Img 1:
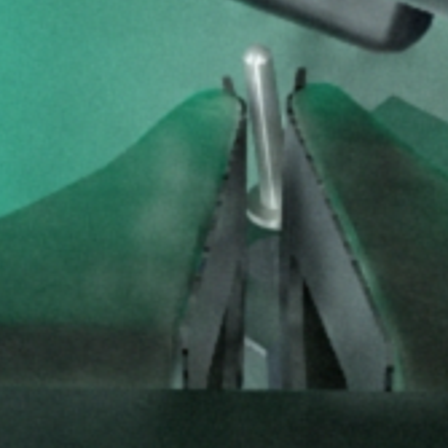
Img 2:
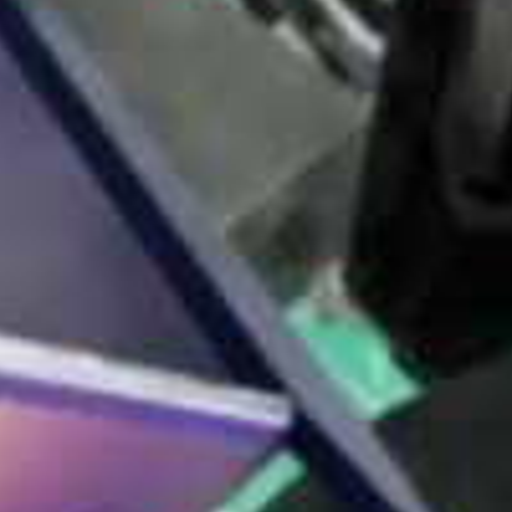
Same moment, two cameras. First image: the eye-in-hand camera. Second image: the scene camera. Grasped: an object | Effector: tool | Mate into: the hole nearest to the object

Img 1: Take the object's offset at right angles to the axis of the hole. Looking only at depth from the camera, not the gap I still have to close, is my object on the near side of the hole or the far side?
It's on the far side.
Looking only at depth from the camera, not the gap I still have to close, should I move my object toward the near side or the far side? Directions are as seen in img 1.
Toward the near side.
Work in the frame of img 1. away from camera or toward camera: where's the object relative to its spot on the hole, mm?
away from camera, 1.6 mm
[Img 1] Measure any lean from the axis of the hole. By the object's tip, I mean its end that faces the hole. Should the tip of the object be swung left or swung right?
It should be swung left.
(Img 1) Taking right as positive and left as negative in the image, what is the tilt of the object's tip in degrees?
3.5°
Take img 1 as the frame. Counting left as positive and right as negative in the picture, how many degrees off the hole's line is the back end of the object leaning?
3.5°
